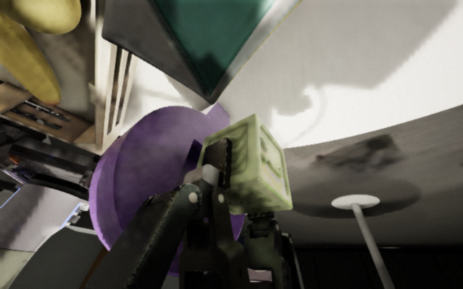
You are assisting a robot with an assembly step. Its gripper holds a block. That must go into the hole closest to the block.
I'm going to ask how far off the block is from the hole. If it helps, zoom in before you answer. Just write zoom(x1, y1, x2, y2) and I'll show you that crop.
zoom(130, 90, 300, 260)
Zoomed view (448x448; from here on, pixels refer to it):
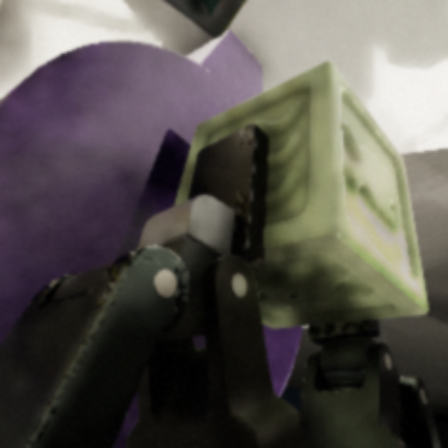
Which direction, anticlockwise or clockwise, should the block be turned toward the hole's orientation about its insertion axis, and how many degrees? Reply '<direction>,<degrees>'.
clockwise,2.0
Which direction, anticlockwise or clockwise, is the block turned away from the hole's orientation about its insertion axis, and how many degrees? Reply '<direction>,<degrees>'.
anticlockwise,2.0
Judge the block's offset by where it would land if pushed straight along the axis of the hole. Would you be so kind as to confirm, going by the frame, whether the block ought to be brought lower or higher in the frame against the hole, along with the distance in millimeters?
Higher, 3 mm
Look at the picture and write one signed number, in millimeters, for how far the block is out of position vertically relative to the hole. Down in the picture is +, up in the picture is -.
+3 mm
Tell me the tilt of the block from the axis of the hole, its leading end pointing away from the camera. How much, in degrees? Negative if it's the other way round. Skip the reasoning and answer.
-0.3
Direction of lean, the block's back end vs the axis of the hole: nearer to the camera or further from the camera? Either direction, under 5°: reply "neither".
neither
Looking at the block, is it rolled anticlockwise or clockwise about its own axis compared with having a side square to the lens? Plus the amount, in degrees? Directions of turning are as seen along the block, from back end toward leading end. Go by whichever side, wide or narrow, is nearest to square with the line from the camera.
Clockwise, 35.2°
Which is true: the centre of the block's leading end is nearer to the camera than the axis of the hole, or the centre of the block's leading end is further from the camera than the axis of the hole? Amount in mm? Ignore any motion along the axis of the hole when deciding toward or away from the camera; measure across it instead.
0 mm
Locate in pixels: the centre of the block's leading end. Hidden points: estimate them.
(233, 225)
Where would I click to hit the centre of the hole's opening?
(201, 225)
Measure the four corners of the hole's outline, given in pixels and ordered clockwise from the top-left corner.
(168, 127), (256, 198), (235, 327), (112, 268)
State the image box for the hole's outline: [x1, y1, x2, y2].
[112, 127, 256, 327]
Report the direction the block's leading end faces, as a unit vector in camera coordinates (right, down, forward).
[-0.80, 0.32, 0.51]
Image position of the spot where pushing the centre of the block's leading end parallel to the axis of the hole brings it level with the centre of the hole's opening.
(203, 233)
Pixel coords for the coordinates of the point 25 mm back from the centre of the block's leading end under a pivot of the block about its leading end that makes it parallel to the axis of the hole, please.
(292, 209)
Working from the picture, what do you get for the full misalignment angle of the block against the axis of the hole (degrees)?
0.8°
